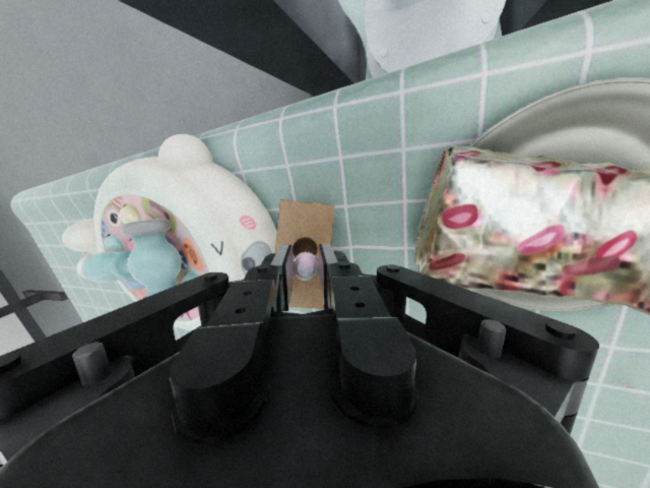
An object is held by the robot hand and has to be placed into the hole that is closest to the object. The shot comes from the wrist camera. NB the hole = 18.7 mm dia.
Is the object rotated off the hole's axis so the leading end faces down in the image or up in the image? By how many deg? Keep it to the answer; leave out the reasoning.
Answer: Down, 0.6 degrees

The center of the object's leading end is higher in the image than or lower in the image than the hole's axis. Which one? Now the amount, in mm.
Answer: Lower, 7.8 mm

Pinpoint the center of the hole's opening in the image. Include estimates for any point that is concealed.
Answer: (305, 250)

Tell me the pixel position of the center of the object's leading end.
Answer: (305, 264)

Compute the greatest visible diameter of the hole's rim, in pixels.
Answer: 27 px

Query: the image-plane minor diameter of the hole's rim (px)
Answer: 27 px

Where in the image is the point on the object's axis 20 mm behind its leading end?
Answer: (305, 267)

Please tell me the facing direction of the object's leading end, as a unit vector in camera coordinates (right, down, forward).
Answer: [-0.08, -0.01, 1.00]

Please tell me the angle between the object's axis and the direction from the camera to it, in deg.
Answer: 5.7 degrees

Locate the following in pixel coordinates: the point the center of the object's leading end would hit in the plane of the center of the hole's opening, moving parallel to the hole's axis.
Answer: (305, 261)

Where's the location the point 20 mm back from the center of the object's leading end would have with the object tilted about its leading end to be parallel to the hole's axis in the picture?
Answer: (306, 268)

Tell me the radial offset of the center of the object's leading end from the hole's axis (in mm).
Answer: 7.8 mm
